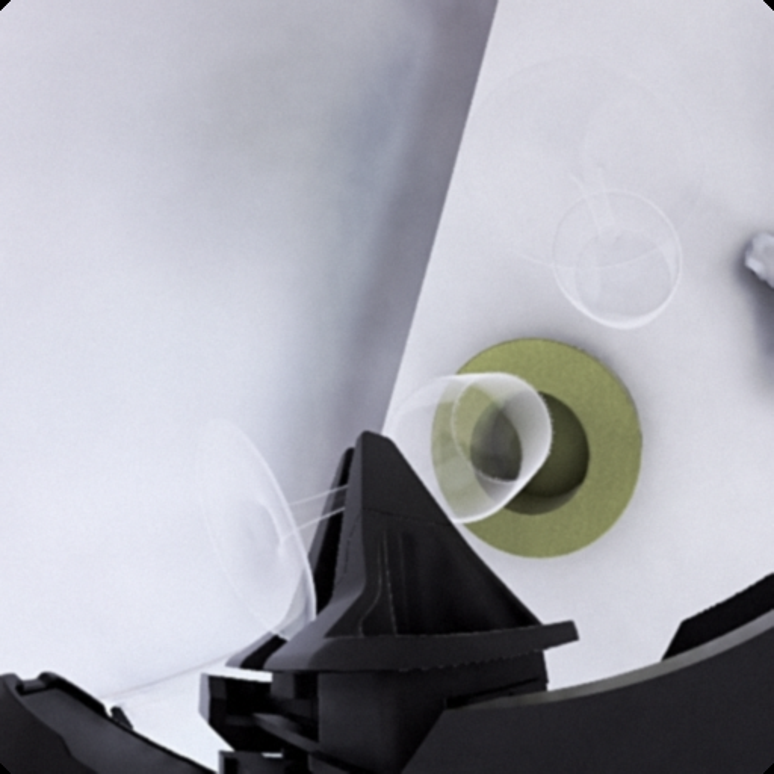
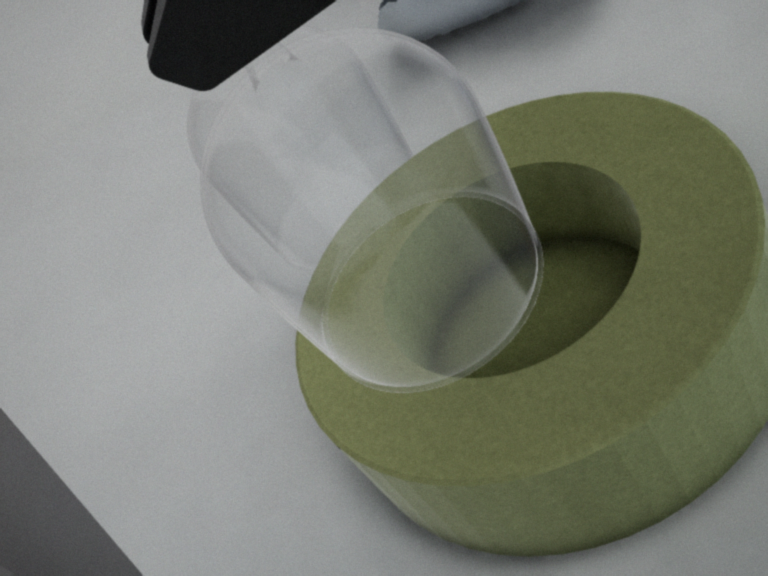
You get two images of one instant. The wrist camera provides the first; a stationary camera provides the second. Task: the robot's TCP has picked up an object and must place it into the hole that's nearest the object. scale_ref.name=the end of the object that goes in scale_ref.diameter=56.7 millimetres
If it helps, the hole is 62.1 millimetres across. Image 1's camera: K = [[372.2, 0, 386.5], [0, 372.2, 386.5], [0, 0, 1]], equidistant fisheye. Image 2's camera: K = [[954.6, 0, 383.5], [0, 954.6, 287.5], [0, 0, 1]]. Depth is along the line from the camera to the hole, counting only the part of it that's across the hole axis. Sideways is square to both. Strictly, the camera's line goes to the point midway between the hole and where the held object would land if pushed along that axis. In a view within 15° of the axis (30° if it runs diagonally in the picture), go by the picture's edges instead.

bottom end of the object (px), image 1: (501, 428)
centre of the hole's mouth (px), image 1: (526, 454)
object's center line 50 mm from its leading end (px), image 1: (442, 456)
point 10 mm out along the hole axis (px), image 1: (519, 458)
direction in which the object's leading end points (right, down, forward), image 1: [0.68, -0.12, 0.72]
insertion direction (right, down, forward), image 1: [0.63, -0.05, 0.77]
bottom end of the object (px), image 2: (429, 288)
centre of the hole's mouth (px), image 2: (504, 262)
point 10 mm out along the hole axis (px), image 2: (487, 234)
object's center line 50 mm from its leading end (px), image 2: (324, 142)
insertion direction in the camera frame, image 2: [0.46, 0.61, 0.65]
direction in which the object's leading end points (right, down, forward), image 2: [0.43, 0.55, 0.72]
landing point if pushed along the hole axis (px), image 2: (439, 302)
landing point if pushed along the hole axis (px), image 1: (505, 426)
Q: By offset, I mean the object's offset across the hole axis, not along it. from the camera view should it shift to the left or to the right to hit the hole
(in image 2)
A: to the right
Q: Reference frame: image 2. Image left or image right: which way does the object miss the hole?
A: Image left
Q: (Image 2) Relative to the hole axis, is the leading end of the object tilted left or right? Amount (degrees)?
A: 0 degrees
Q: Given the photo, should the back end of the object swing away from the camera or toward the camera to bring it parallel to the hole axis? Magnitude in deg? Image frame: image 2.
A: away, 6 degrees
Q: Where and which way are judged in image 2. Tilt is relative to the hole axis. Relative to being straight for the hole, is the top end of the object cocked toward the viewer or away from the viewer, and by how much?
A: Toward the viewer, 6°
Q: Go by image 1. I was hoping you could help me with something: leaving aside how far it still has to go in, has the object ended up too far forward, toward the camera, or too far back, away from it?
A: back
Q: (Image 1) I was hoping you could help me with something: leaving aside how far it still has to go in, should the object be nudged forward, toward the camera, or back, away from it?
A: forward
